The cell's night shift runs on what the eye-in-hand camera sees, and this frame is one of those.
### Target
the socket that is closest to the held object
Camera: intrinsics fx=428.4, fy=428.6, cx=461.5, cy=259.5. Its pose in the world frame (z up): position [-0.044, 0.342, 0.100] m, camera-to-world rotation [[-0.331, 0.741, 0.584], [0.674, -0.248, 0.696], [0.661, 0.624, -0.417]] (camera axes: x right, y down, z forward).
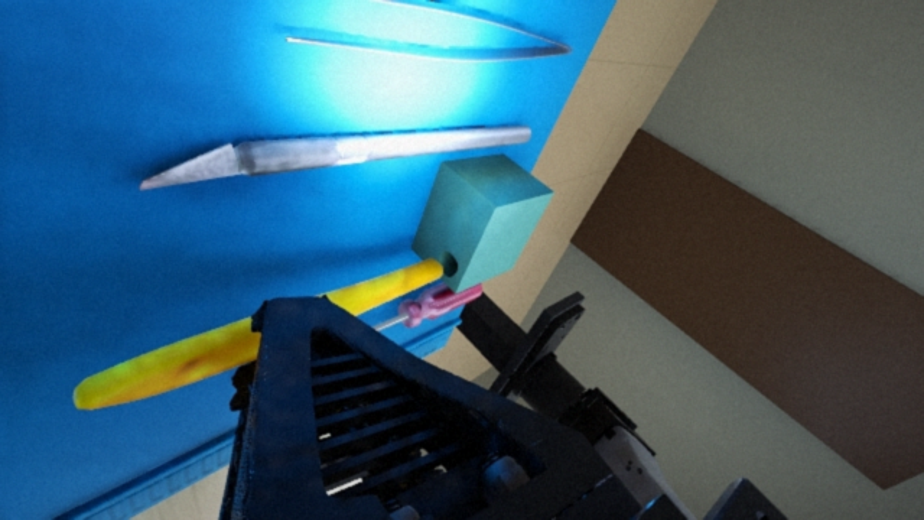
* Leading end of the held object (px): (436, 267)
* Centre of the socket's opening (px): (447, 264)
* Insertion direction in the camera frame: [0.67, -0.25, 0.70]
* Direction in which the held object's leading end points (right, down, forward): [0.54, -0.21, 0.82]
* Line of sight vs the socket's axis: 48°
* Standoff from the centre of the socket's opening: 6.4 mm
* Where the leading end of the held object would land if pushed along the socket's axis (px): (448, 263)
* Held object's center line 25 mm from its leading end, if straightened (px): (386, 285)
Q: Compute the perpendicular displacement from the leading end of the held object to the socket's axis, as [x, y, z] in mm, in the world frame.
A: [0.3, 0.0, 0.1]
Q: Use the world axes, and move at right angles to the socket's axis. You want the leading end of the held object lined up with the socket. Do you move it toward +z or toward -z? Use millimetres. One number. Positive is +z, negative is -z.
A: 0.1
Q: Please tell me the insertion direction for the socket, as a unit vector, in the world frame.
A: [0.00, 1.00, 0.00]
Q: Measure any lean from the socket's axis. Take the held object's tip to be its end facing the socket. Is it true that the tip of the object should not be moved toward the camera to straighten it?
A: No
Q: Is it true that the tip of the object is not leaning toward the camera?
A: Yes
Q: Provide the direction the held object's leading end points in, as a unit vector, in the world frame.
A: [0.14, 0.98, -0.12]
